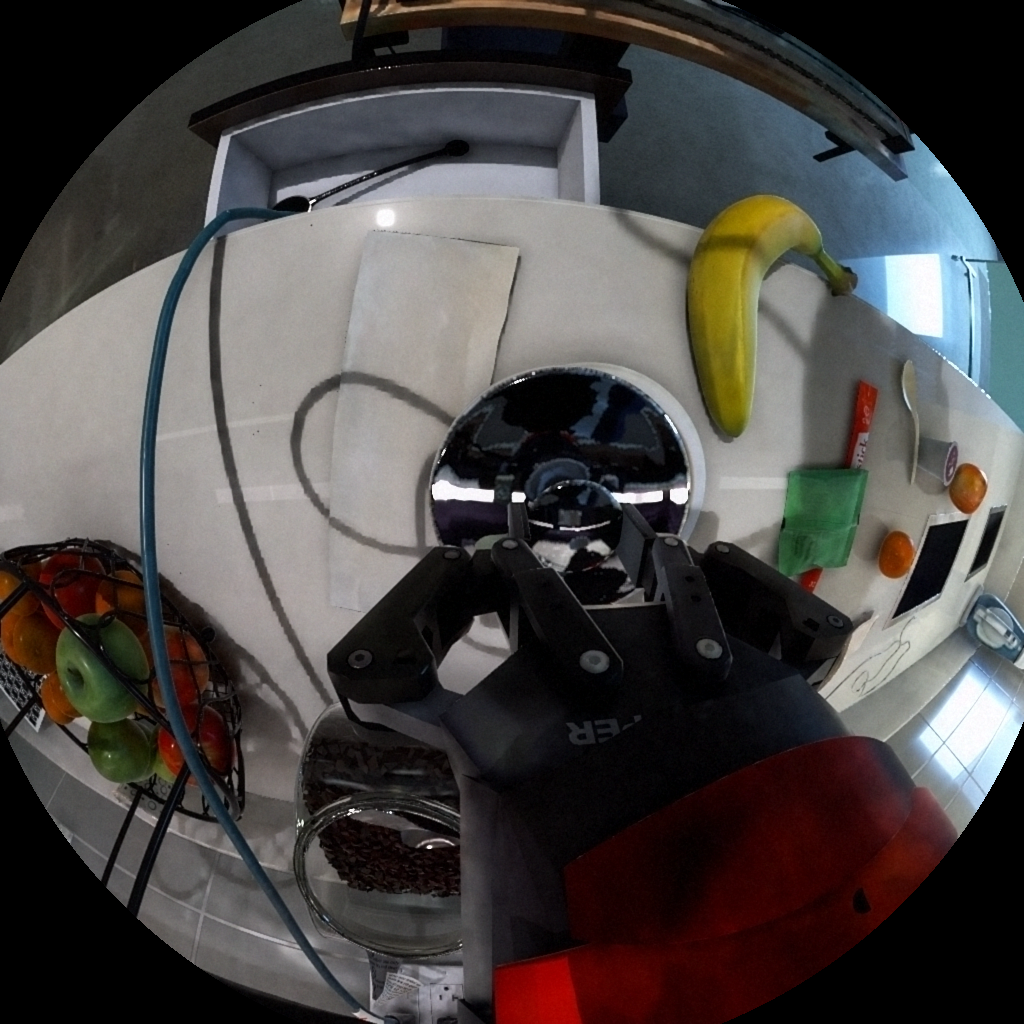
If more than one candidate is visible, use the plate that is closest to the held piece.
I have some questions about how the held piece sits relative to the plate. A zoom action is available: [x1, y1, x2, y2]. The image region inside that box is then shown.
[310, 220, 800, 710]
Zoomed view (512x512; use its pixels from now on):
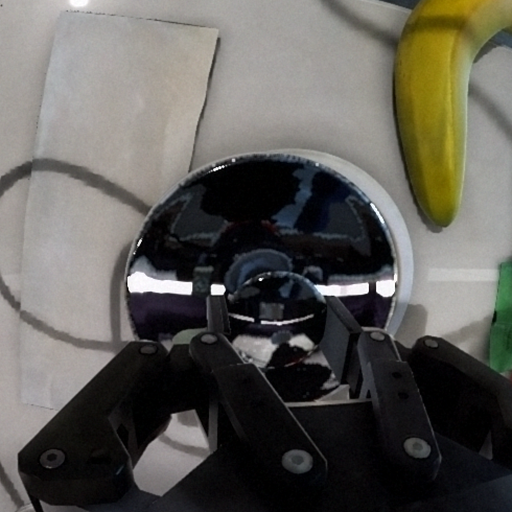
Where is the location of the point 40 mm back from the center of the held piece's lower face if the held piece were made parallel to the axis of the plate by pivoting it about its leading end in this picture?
(284, 319)
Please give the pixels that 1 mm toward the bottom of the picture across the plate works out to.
1.8
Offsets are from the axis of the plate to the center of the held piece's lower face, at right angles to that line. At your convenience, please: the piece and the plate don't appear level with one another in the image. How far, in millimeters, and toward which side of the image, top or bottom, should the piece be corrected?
Toward the bottom, 8.4 mm
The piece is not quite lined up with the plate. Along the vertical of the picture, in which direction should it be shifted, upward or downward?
Downward
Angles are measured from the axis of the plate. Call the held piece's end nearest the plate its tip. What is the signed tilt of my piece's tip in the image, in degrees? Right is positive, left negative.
5°
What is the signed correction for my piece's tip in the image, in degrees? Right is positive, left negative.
-5°
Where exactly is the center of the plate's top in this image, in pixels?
(294, 296)
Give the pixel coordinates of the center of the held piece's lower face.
(262, 286)
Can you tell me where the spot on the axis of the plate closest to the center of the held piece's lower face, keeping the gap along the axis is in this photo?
(297, 300)
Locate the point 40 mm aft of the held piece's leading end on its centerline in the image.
(276, 320)
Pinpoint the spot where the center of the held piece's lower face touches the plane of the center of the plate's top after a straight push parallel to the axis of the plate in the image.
(259, 282)
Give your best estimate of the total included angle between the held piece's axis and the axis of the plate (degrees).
5°
